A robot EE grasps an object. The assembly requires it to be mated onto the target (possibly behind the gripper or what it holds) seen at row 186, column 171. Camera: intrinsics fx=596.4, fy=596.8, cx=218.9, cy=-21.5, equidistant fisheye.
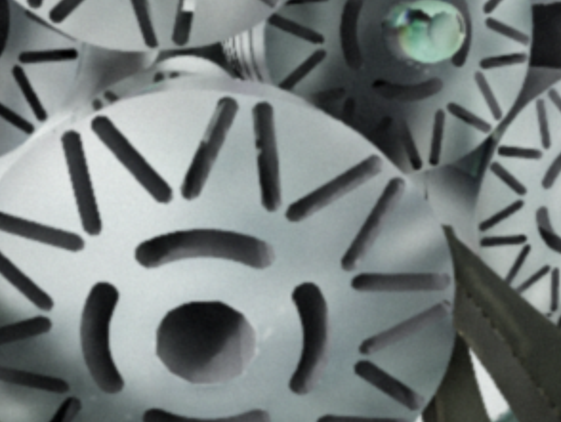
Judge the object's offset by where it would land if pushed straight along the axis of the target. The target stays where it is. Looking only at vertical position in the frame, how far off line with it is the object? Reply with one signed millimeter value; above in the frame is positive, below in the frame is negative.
+2.7 mm
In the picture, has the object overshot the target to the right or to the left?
It has overshot to the right.
